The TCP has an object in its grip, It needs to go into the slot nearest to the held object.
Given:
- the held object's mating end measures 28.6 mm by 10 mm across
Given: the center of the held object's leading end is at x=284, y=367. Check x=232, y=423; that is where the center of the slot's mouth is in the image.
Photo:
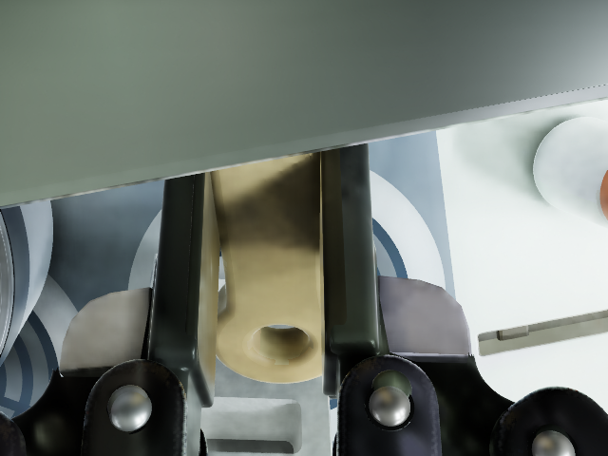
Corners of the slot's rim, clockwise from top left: x=165, y=395, x=301, y=399, x=302, y=454, x=158, y=450
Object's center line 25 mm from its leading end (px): x=278, y=292
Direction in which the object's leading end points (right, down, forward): [0.03, 0.72, 0.69]
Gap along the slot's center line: 23.3 mm
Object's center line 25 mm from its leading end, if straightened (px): x=294, y=292
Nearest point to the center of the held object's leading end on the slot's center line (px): x=236, y=366
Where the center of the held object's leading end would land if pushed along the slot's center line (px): x=276, y=424

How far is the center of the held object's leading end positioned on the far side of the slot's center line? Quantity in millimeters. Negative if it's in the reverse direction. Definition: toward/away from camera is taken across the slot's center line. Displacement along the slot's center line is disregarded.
+0.9

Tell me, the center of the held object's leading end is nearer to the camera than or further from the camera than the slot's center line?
Further

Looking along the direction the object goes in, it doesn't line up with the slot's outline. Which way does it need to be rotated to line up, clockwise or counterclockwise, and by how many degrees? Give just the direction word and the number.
counterclockwise 2

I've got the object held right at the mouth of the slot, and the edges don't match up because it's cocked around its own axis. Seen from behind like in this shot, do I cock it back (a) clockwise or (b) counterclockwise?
b
